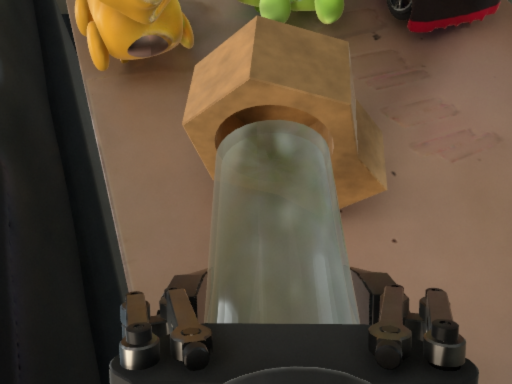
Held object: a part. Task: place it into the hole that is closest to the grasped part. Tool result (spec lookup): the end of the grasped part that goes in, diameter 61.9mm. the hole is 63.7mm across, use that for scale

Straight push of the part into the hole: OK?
Not yet. Swing the part's back end 6 deg to the left, pivoting on its leading end. Then push it straight in.

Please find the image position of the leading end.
x=272, y=159

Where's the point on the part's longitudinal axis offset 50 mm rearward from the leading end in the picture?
x=276, y=241

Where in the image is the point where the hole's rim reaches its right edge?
x=333, y=151

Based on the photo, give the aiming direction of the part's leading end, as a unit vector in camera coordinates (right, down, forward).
[-0.02, -0.82, 0.57]

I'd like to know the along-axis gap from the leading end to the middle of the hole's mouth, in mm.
7.8 mm

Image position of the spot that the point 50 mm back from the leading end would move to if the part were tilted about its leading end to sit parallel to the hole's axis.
x=266, y=242

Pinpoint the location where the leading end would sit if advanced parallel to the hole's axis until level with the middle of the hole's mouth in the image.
x=273, y=147
